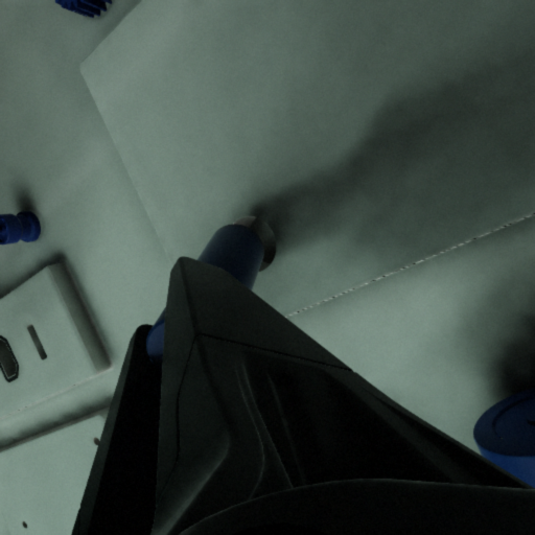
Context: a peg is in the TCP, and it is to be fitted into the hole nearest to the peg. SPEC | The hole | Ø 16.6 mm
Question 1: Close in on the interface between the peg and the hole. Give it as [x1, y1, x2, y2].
[180, 200, 290, 310]
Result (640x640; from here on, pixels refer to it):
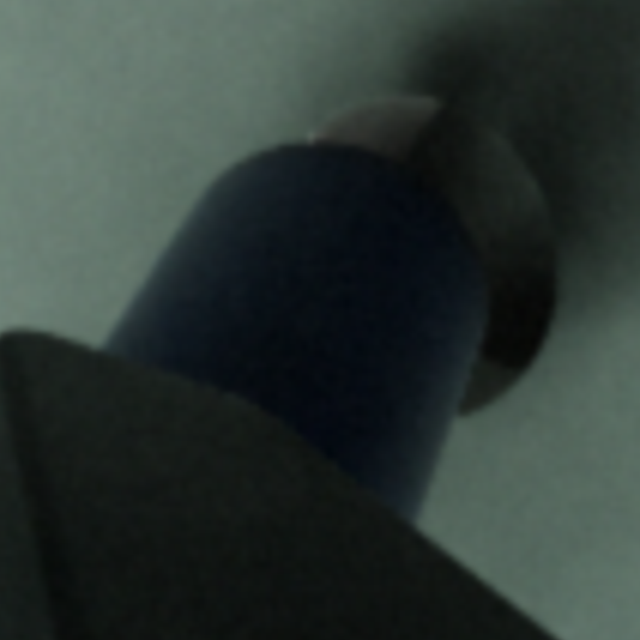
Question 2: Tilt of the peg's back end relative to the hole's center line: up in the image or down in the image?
down
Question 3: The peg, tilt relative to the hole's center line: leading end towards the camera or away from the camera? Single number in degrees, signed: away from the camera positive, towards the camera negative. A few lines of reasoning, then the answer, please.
Leading end at (331, 287)
10 mm back along its center line: (288, 374)
If it were straight, that would be at (221, 321)
The difference has a component of 38.9 px towards the camera
At about 18.13 px/mm, that's 38.9 / 18.13 = 2.1 mm
Its back end leans asin(2.1 / 10) = 12° that way, so its leading end points away from the camera
Answer: +12
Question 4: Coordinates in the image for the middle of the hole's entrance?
(409, 260)
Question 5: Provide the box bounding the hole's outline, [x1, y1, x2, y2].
[271, 97, 556, 418]
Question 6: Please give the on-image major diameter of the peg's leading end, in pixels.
320
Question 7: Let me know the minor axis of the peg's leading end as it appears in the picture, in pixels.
284
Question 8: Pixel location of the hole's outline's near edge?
(548, 217)
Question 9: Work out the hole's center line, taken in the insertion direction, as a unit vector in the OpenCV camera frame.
[0.45, -0.19, 0.87]
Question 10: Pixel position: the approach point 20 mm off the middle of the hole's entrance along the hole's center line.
(197, 325)
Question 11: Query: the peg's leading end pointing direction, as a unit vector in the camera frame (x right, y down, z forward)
[0.14, -0.43, 0.89]
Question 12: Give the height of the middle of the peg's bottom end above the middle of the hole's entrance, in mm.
8.0
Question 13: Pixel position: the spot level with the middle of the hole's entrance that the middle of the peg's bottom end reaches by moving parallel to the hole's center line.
(409, 264)
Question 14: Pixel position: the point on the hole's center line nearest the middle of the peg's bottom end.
(331, 284)
